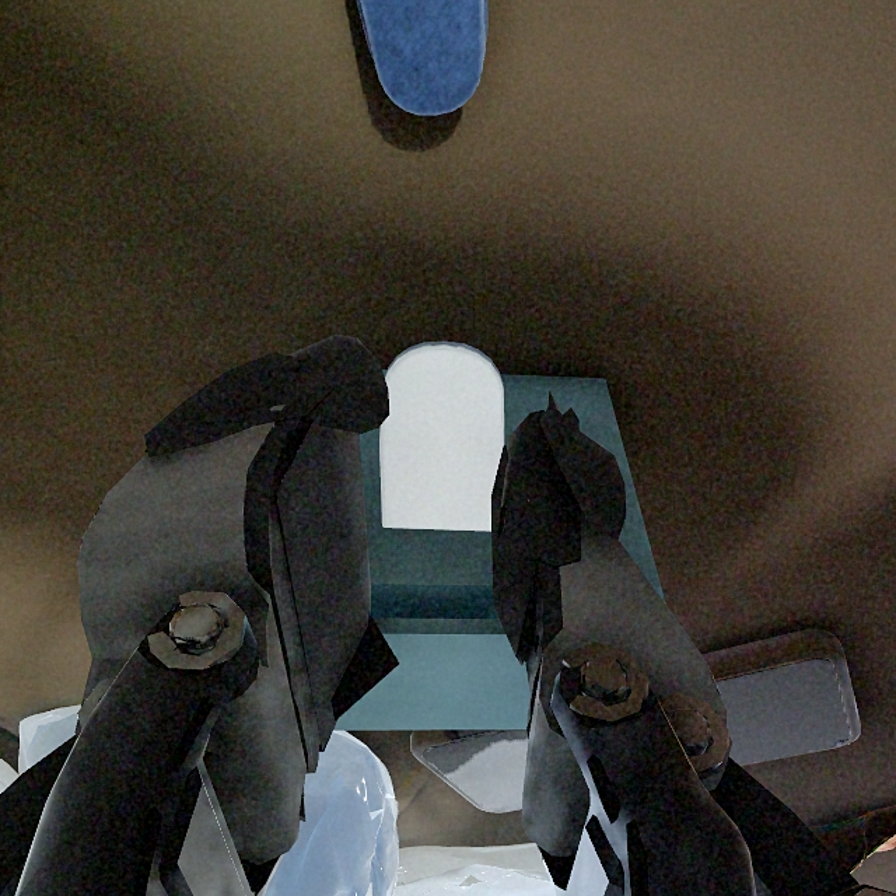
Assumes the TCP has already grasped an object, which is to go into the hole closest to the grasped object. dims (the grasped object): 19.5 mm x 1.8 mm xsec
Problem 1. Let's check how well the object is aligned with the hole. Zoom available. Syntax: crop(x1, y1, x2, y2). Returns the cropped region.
crop(220, 360, 640, 780)
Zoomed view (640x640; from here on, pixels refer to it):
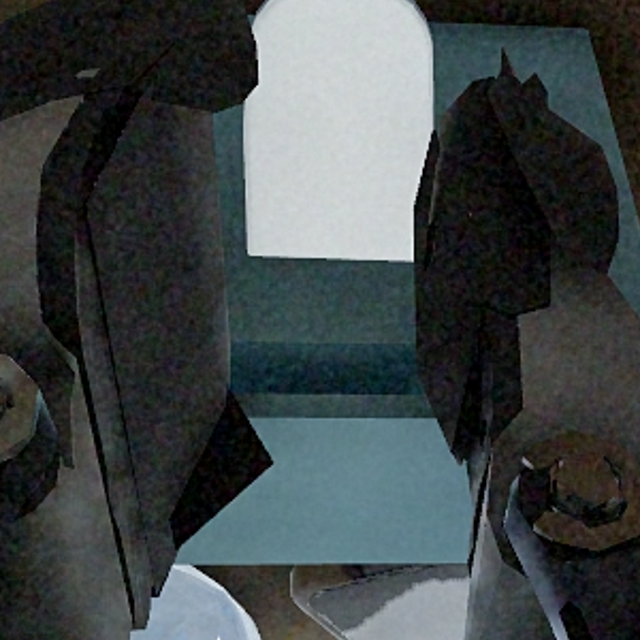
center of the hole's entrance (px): (322, 368)
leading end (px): (336, 254)
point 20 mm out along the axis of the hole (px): (336, 267)
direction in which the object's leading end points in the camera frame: [-0.02, 0.75, 0.66]
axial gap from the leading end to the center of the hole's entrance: 22.7 mm
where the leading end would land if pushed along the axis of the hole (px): (319, 369)
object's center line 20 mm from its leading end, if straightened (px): (354, 127)
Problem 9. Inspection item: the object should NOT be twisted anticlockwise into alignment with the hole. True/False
False
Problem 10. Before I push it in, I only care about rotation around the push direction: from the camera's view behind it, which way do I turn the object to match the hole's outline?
Counterclockwise
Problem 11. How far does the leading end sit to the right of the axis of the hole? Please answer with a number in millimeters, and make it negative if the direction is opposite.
-0.3
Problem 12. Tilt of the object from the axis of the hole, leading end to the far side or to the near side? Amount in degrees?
4° to the near side
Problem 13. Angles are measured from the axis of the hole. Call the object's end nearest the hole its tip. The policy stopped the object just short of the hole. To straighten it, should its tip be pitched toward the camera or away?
Its tip should be pitched away from the camera.
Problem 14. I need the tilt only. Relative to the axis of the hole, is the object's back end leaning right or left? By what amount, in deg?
5° left
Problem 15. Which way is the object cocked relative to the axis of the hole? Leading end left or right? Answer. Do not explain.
right
